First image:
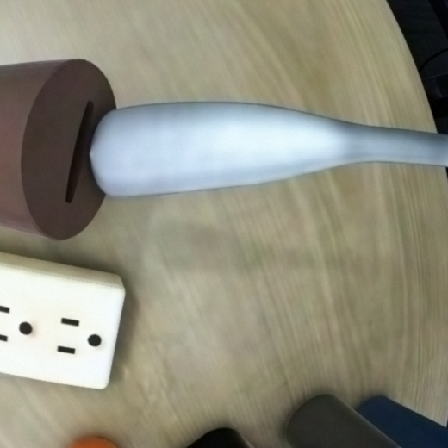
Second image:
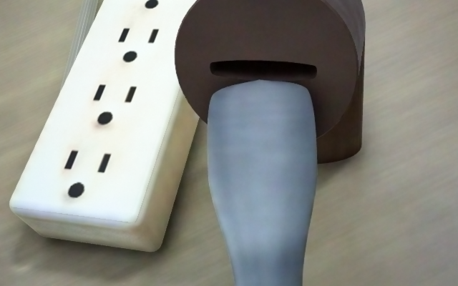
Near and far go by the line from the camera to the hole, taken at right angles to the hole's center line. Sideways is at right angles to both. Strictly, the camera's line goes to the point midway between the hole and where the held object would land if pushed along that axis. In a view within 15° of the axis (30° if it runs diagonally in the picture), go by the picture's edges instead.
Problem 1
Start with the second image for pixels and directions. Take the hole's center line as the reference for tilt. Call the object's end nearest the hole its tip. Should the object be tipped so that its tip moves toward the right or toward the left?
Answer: Its tip should move toward the right.
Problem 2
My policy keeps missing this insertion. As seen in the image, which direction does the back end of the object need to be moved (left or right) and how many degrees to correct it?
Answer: Left, 12 degrees
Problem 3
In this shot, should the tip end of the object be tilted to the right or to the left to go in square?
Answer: It should be tilted to the right.
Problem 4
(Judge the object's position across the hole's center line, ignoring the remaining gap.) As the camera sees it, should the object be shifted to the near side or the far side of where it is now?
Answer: the near side
